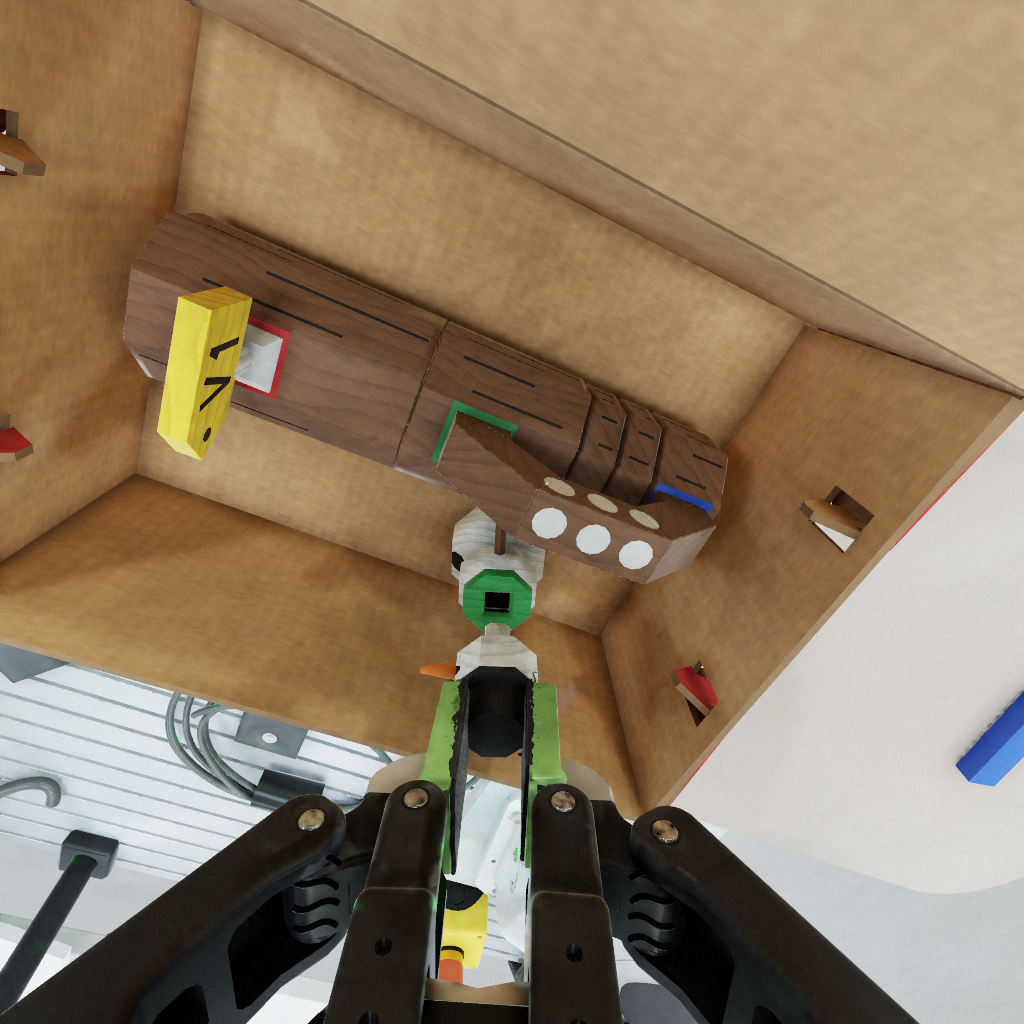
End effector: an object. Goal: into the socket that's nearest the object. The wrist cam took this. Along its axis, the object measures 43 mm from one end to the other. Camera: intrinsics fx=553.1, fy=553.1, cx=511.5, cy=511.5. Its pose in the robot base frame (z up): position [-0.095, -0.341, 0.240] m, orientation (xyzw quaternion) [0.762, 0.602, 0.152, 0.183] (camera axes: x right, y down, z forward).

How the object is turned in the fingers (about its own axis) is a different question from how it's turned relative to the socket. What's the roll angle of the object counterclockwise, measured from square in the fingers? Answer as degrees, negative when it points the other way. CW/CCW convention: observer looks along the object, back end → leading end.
-1

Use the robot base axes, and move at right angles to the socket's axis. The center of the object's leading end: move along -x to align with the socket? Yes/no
no

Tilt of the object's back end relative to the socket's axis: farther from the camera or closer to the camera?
farther

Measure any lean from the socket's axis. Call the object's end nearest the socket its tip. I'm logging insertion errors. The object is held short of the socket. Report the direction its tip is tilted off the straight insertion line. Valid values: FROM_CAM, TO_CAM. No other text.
TO_CAM

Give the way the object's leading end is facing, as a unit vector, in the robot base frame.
[-0.03, 0.01, -1.00]
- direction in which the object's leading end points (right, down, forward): [-0.01, -0.49, 0.87]
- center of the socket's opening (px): [497, 604]
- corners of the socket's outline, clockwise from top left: [483, 592], [512, 593], [510, 616], [482, 615]
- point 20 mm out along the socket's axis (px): [496, 641]

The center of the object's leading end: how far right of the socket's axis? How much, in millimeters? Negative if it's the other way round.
0

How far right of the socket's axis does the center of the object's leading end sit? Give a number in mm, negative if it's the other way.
0
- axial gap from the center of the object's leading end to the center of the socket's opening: 17 mm
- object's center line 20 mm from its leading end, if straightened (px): [496, 671]

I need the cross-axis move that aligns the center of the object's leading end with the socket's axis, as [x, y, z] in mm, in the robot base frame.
[2.3, -0.9, 0.0]

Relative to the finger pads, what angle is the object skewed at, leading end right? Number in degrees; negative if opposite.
-2
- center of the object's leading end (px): [497, 629]

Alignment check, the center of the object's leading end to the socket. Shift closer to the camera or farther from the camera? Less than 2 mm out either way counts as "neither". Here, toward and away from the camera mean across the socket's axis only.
farther
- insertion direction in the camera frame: [-0.01, -0.46, 0.89]
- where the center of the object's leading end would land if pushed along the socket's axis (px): [497, 598]
